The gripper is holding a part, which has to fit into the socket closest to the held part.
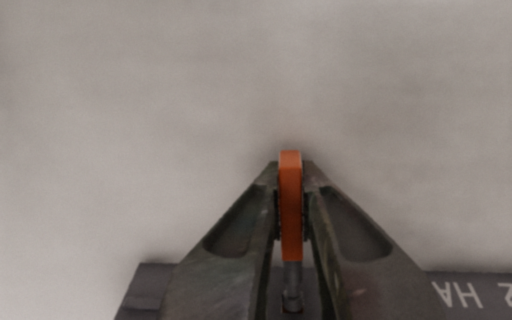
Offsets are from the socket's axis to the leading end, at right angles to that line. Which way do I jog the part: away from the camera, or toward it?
away
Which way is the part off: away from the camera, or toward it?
toward
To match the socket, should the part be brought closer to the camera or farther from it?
Farther
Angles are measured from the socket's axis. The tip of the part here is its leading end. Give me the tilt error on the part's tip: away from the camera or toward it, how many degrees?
Toward the camera, 11.6°
